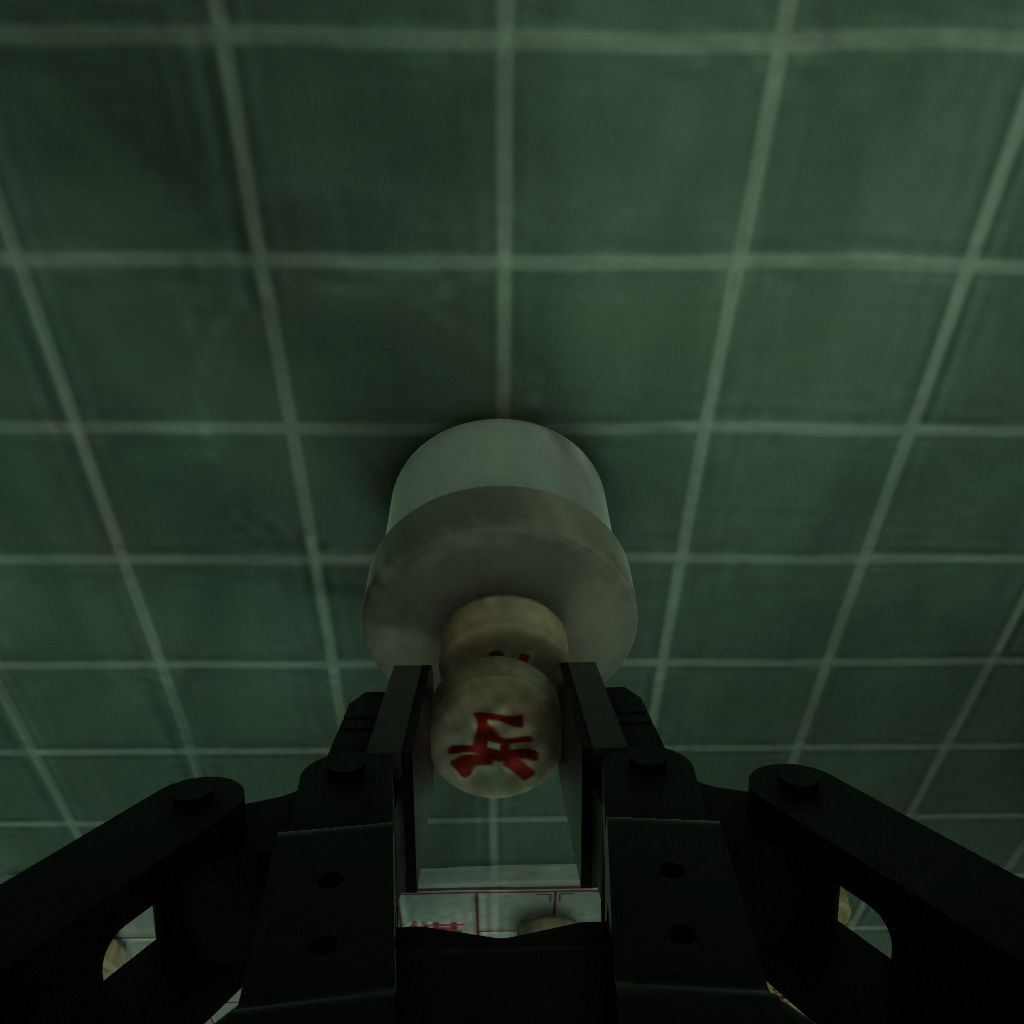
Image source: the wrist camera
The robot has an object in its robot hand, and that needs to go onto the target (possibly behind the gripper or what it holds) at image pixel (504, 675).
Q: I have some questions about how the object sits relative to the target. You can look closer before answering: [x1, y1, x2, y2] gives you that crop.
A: [370, 560, 590, 780]
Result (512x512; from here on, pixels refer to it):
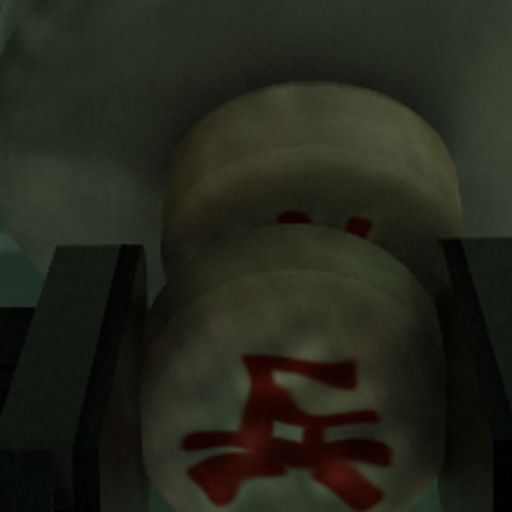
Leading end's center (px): (292, 354)
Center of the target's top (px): (312, 268)
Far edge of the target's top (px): (313, 367)
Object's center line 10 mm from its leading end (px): (293, 425)
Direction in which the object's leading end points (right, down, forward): [-0.03, -0.31, 0.95]
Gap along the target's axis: 5.2 mm
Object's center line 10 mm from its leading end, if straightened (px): (292, 457)
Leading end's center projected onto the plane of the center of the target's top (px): (291, 305)
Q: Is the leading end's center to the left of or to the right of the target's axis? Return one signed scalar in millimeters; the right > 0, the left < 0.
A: -1.8
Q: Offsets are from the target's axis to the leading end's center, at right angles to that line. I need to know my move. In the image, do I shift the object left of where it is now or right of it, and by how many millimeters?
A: Right of it, 1.8 mm
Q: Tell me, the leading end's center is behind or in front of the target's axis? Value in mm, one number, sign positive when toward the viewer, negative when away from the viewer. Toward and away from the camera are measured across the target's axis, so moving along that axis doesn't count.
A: -4.5
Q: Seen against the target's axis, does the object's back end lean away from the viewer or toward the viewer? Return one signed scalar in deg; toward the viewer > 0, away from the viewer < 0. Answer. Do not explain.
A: 19
